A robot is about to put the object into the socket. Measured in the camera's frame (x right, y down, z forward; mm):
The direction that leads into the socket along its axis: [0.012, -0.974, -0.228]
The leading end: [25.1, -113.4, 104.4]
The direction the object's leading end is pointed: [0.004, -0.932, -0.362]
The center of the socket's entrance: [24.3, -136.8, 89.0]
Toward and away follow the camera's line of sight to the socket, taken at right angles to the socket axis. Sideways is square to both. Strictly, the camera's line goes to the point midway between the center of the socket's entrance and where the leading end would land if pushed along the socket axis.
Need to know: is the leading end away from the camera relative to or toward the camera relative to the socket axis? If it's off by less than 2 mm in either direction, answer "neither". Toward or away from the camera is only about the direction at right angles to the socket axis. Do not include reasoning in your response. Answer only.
Away

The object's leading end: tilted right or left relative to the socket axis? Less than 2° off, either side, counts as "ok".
ok

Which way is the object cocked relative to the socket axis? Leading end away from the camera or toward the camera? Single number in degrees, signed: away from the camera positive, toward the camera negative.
-8.0

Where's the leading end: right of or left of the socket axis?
Left
